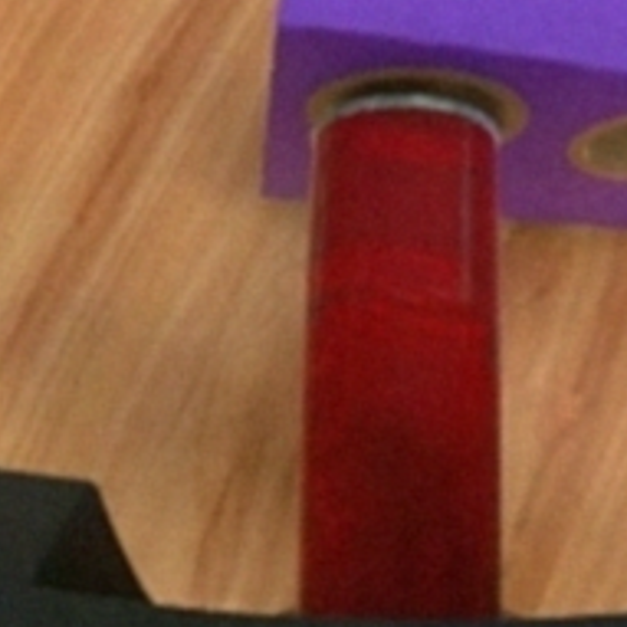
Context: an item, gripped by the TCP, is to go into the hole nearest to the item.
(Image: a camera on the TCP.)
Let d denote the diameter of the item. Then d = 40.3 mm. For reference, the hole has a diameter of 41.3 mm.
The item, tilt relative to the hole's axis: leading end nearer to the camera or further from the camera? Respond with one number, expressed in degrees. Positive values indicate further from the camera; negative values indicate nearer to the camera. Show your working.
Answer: If it were straight, the item would be seen about 68° from end-on
It's seen about 66° from end-on
Its back end leans 68 - 66 = 2° nearer to the camera, so its leading end points further from the camera
=> 2
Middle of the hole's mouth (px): (416, 117)
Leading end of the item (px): (405, 137)
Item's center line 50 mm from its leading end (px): (401, 370)
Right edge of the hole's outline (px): (508, 121)
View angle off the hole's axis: 67°
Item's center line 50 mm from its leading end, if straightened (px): (398, 371)
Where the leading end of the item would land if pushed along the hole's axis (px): (406, 108)
